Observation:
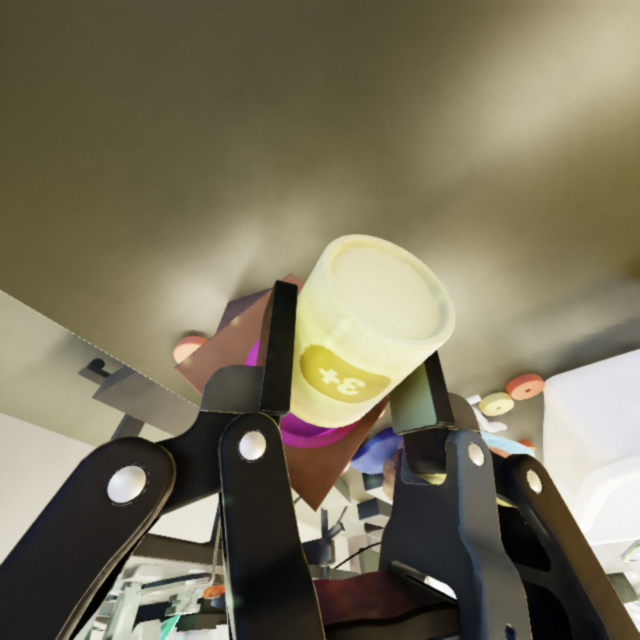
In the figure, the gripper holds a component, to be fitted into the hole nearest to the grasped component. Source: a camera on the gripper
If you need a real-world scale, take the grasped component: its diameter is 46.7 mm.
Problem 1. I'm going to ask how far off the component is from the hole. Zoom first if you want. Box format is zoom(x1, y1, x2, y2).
zoom(190, 250, 450, 510)
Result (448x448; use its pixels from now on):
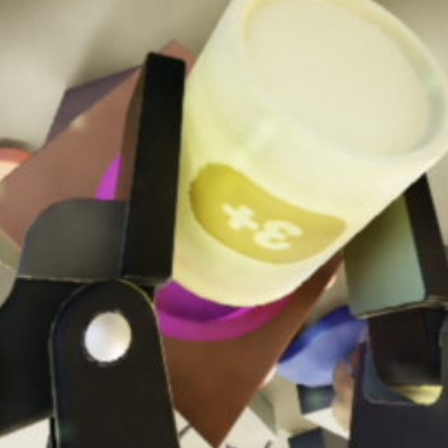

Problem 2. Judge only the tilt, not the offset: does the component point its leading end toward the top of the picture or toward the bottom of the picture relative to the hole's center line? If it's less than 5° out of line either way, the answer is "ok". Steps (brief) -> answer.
Leading end at [233, 199]
30 mm back along its center line: [291, 127]
If it were straight, that would be at [266, 153]
The difference has a component of 30.2 px toward the top of the picture
At about 5.25 px/mm, that's 30.2 / 5.25 = 5.8 mm
Its tail end leans asin(5.8 / 30) = 11° that way, so its leading end points toward the bottom of the picture
Answer: down

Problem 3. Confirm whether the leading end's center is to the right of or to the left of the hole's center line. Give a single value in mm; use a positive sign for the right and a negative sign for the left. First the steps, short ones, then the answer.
Leading end at [233, 199], hole at [206, 217]
Gap along the axis ≈ 17.2 mm
Pushed straight in, it lands at [220, 216]
Its miss has a component of 14.7 px to the right
Scale that way ≈ 3.72 px/mm
Offset = 14.7 / 3.72 = 4.0 mm
Answer: 4.0

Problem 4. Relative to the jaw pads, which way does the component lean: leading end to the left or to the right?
right

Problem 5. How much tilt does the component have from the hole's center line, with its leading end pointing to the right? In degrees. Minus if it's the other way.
-10

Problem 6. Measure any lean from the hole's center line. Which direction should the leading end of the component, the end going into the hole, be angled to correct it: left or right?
right
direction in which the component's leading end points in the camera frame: [-0.33, 0.57, 0.75]
